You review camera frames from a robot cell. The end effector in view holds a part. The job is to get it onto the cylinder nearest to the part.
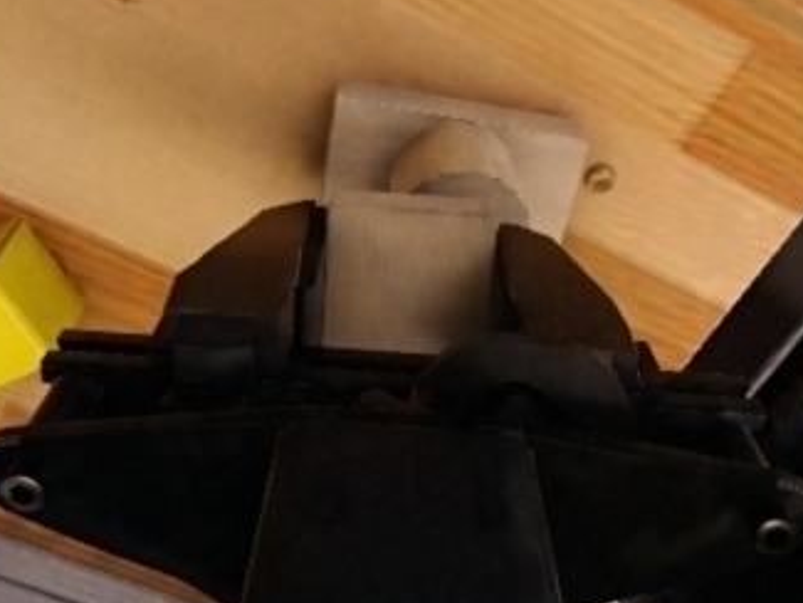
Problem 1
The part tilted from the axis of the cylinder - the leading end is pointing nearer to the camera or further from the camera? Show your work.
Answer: If it were straight, the part would be seen about 28° from end-on
It's seen about 14° from end-on
Its back end leans 28 - 14 = 14° nearer to the camera, so its leading end points further from the camera
Answer: Further
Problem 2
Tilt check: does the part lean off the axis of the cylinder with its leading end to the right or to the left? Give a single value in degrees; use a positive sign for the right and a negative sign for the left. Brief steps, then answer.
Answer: Leading end at (406, 272)
10 mm back along its center line: (406, 286)
If it were straight, that would be at (406, 298)
The difference has a component of 1.1 px to the right
At about 5.52 px/mm, that's 1.1 / 5.52 = 0.2 mm
Its back end leans asin(0.2 / 10) = 1° that way, so its leading end points to the left
Answer: -1
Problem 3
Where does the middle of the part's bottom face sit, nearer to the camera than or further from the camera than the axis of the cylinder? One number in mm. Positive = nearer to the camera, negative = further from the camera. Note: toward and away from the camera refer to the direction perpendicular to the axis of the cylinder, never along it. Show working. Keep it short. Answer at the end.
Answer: Leading end at (406, 272), cylinder at (461, 235)
Gap along the axis ≈ 18.1 mm
Pushed straight on, it lands at (405, 231)
Its miss has a component of 9.1 px nearer to the camera
Scale that way ≈ 4.31 px/mm
Offset = 9.1 / 4.31 = 2.1 mm
Answer: 2.1
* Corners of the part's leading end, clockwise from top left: (332, 188), (491, 198), (477, 353), (323, 343)
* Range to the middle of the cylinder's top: 19.8 cm
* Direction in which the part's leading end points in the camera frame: [-0.01, -0.21, 0.98]
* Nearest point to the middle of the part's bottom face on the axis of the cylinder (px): (467, 277)
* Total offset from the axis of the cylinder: 11.8 mm
